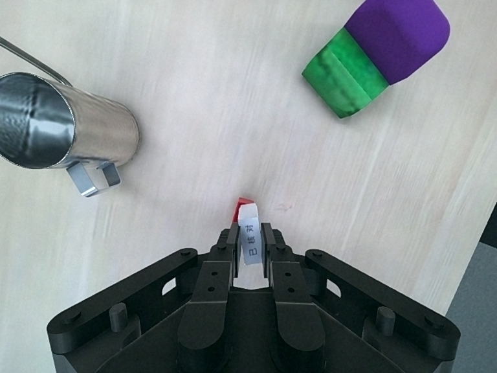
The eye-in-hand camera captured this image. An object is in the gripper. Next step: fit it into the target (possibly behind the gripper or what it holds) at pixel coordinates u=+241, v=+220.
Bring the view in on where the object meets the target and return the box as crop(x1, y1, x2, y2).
crop(190, 170, 290, 270)
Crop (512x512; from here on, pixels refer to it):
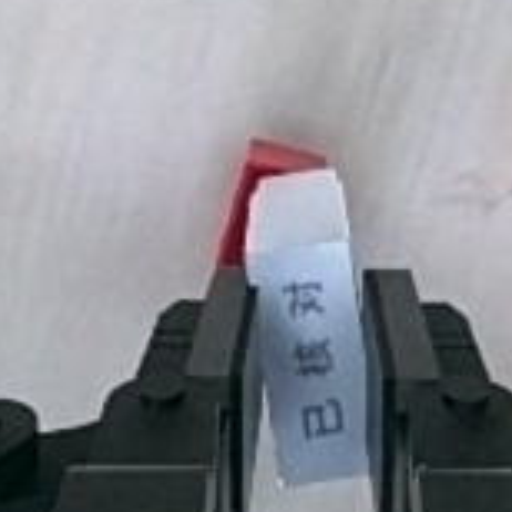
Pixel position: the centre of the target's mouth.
(264, 258)
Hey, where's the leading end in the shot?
(309, 259)
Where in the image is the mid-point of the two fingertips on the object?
(313, 350)
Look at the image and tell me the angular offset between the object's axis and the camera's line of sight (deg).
13
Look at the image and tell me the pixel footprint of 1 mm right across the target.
5.1
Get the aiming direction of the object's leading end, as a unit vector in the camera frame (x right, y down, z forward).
[0.00, -0.07, 1.00]
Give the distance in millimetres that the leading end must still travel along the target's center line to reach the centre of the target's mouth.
2.5 mm
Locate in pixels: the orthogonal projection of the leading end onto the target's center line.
(263, 262)
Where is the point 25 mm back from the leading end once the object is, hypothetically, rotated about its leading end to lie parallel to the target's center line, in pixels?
(311, 306)
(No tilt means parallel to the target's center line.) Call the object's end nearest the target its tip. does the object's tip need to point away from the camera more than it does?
no
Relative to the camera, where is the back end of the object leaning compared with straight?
Toward the camera
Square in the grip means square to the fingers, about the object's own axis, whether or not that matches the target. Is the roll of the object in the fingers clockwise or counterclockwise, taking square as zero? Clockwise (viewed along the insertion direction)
counterclockwise
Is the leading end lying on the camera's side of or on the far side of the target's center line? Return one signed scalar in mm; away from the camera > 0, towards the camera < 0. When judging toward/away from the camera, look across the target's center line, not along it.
-0.8
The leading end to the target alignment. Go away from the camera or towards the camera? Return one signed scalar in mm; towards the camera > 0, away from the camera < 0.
-0.8
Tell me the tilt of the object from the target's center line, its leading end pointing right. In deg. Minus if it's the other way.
0
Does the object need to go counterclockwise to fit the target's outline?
No
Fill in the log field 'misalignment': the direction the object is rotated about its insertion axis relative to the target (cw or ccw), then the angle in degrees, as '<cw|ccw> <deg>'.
ccw 25
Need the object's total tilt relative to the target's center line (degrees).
5
